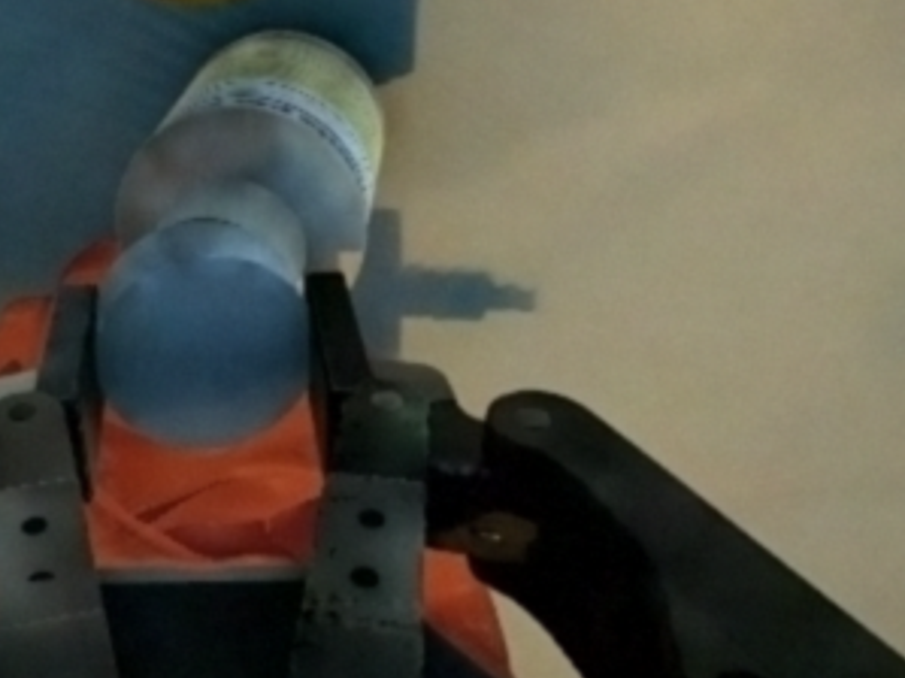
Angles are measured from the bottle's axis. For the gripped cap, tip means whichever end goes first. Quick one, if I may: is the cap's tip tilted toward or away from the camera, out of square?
Away

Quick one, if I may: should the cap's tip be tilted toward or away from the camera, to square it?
Toward

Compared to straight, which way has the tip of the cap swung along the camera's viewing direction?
Away from the camera

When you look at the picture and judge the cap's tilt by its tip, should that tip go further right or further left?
The tip should go further right.
